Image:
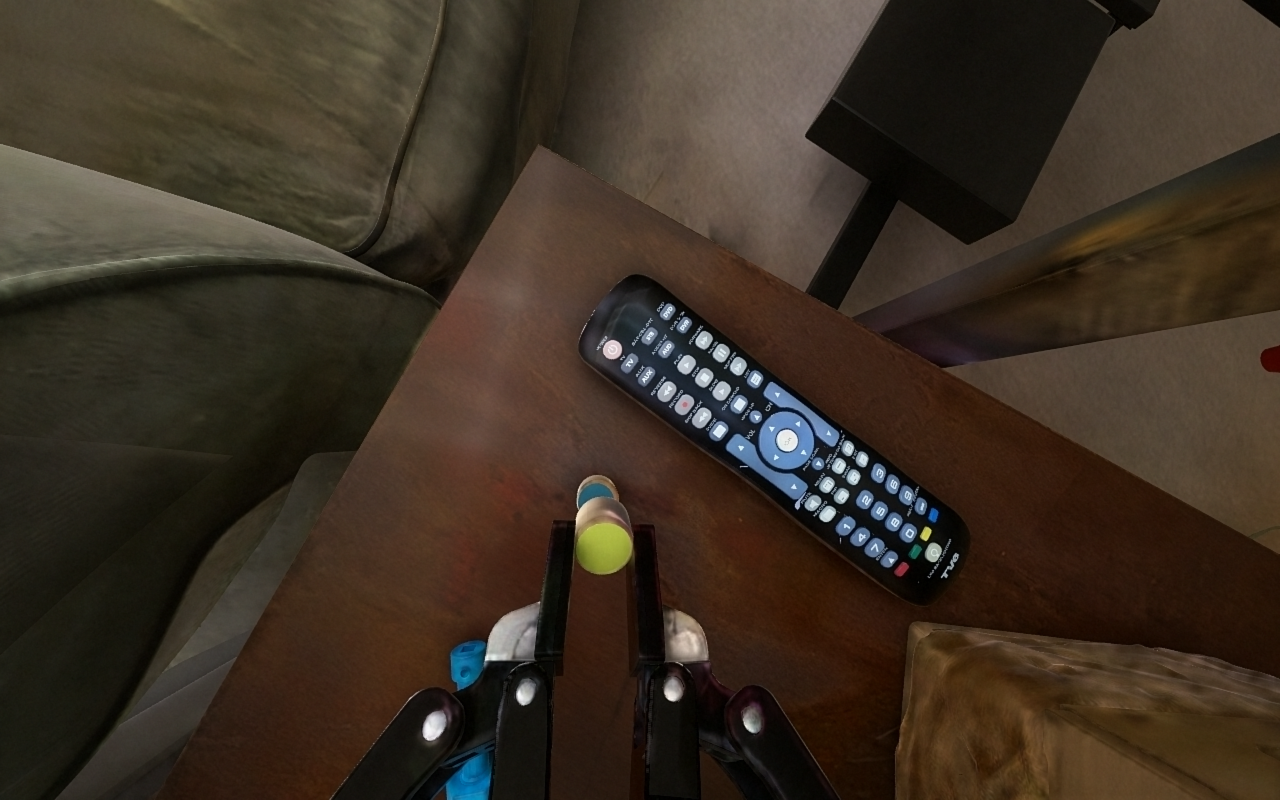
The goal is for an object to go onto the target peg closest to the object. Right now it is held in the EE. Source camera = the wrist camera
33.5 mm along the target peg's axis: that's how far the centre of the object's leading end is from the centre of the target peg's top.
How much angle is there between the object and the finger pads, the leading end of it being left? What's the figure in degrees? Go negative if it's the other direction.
0
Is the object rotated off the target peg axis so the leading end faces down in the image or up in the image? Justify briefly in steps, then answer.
Leading end at x=602, y=521
10 mm back along its center line: x=603, y=533
If it were straight, that would be at x=603, y=527
The difference has a component of 6.0 px down in the image
At about 3.16 px/mm, that's 6.0 / 3.16 = 1.9 mm
Its tail end leans asin(1.9 / 10) = 11° that way, so its leading end points up in the image
Answer: Up
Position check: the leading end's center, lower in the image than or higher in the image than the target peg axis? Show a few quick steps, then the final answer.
Leading end at x=602, y=521, target peg at x=598, y=500
Gap along the axis ≈ 33.5 mm
Pushed straight on, it lands at x=599, y=504
Its miss has a component of 4.0 px down in the image
Scale that way ≈ 2.38 px/mm
Offset = 4.0 / 2.38 = 1.7 mm
Answer: Lower
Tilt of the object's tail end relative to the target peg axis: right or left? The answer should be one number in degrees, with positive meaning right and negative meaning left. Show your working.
Leading end at x=602, y=521
10 mm back along its center line: x=603, y=533
If it were straight, that would be at x=603, y=527
The difference has a component of 0.3 px left
At about 3.1 px/mm, that's 0.3 / 3.1 = 0.1 mm
Its tail end leans asin(0.1 / 10) = 1° that way, so its leading end points right
Answer: -1
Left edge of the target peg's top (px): x=576, y=501
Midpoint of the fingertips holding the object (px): x=602, y=536
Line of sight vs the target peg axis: 9°
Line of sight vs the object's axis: 23°
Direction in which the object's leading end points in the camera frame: [-0.12, -0.11, 0.99]
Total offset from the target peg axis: 1.8 mm
